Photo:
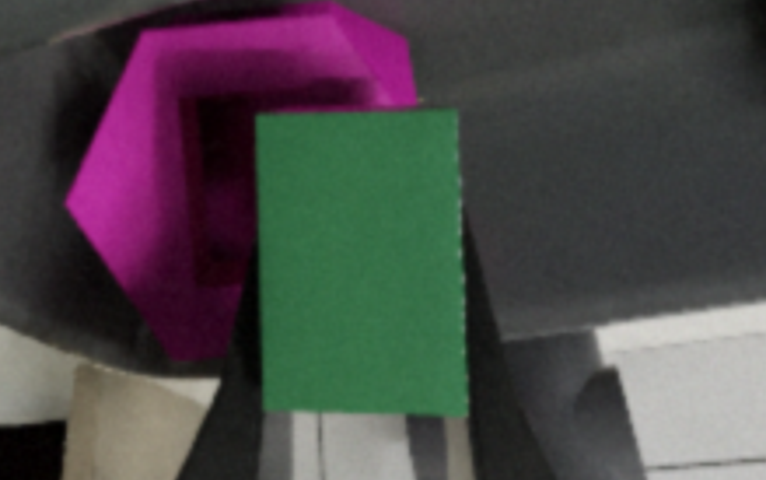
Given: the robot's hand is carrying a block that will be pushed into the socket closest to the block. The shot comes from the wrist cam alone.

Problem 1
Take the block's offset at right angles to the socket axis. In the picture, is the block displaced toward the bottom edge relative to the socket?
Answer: Yes
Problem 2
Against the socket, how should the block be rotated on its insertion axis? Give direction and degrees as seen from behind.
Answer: Anticlockwise 4°
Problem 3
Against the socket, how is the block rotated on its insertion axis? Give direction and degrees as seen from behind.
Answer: Clockwise 4°
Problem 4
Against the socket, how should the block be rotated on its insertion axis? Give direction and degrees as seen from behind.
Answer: Anticlockwise 4°
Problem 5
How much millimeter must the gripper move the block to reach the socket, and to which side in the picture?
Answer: 21.9 mm to the left
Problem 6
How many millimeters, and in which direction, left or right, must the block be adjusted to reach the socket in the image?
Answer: 21.9 mm, left
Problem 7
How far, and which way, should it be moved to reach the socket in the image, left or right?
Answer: 21.9 mm left
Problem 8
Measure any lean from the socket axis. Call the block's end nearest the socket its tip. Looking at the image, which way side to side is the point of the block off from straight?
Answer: Right
